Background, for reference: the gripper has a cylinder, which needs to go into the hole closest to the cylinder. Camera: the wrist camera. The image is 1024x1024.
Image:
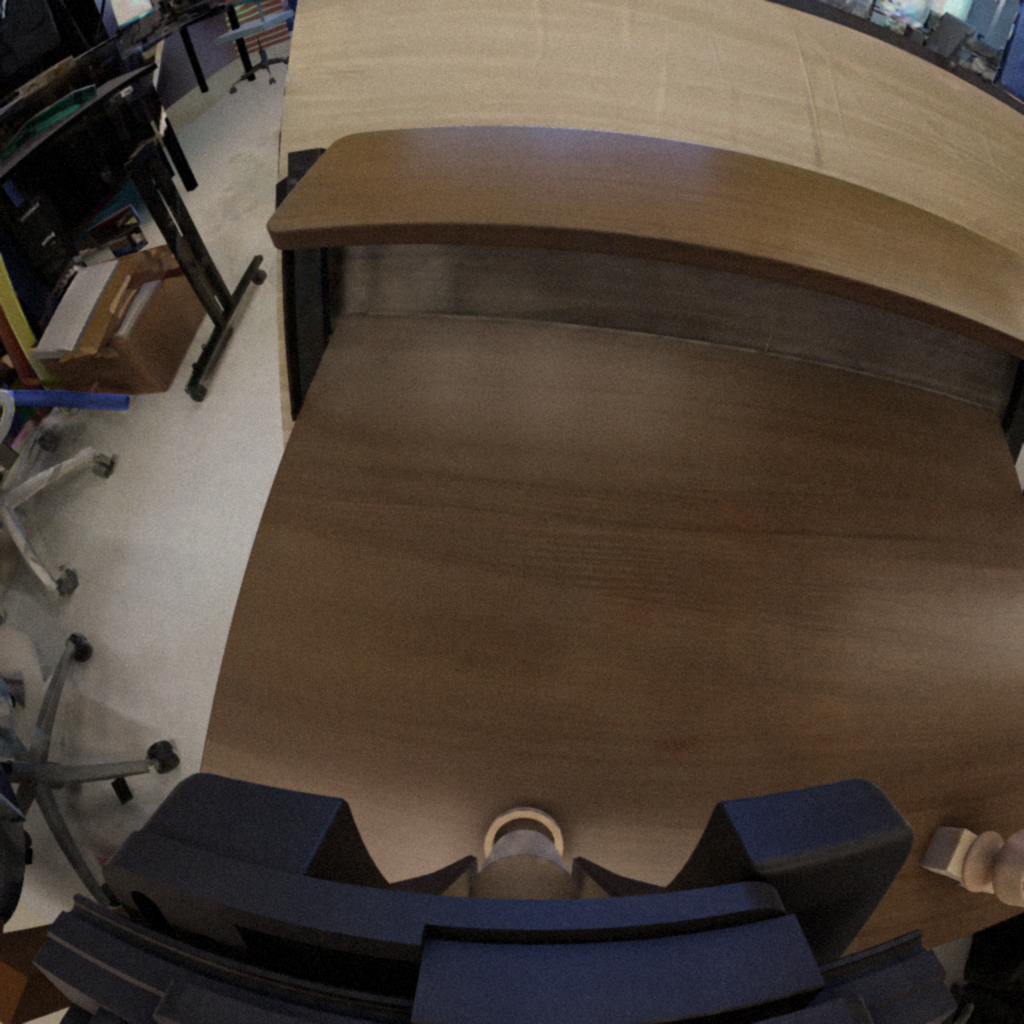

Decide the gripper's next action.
Tilt the cylinder's rear end 5° toward the bottom of the picture, pivoting on its leading end. Move the cylinder 0.001 m to the left and 0.004 m toward the bottom of the picture. Then push it straight in.
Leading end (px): [524, 862]
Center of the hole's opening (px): [523, 847]
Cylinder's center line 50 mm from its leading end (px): [524, 882]
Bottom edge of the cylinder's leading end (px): [524, 894]
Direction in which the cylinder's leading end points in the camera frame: [0.02, 0.50, 0.87]
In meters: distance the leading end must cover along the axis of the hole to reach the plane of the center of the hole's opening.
Unclear from nearly end-on: probably 0.043 to 0.072 m. A side view would help.
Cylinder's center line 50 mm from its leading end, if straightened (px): [522, 894]
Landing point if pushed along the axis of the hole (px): [525, 839]
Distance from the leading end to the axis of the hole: 0.004 m
